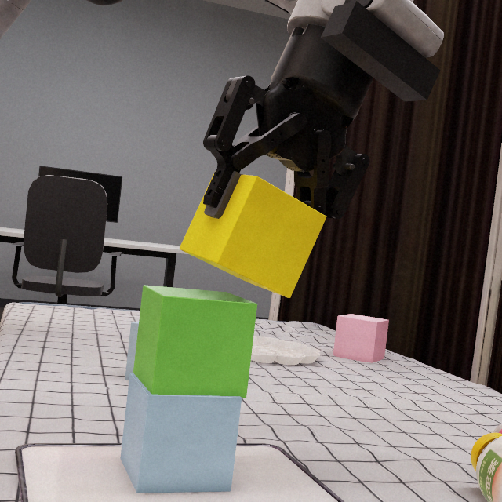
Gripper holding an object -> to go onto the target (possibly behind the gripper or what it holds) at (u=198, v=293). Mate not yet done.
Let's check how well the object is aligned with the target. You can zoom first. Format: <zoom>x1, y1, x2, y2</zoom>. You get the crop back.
<zoom>120, 130, 390, 400</zoom>
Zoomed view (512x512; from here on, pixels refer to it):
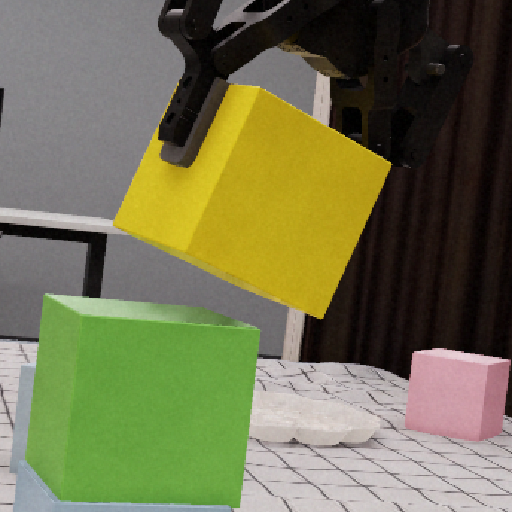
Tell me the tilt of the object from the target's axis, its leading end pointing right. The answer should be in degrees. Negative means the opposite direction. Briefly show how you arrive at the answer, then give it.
Leading end at (214, 271)
50 mm back along its center line: (264, 162)
If it were straight, that would be at (228, 151)
The difference has a component of 37.6 px right
At about 2.41 px/mm, that's 37.6 / 2.41 = 15.6 mm
Its upper end leans asin(15.6 / 50) = 18° that way, so its leading end points left
Answer: -18
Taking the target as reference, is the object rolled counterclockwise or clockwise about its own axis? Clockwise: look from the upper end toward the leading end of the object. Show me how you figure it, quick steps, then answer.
Across its leading end, its midline runs from (145, 238) to (279, 303)
Matched to the target, that would run from (139, 236) to (285, 305)
So it's rolled about 10° counterclockwise
Answer: Counterclockwise
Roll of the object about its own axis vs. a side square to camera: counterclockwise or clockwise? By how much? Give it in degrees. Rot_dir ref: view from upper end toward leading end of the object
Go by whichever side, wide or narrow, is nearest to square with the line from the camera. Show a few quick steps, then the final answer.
Across its leading end, its midline runs from (145, 238) to (279, 303)
Square to the camera, that would run from (136, 236) to (292, 307)
So it's rolled about 30° counterclockwise
Answer: Counterclockwise, 30 degrees
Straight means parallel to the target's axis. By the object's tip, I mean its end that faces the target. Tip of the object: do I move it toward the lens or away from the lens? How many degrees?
Away from the lens, 6°
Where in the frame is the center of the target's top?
(148, 309)
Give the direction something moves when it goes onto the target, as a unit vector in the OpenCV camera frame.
[-0.11, 0.99, 0.03]
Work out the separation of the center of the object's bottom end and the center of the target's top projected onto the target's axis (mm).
17.3 mm
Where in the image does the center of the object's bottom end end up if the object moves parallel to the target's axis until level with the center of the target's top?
(209, 313)
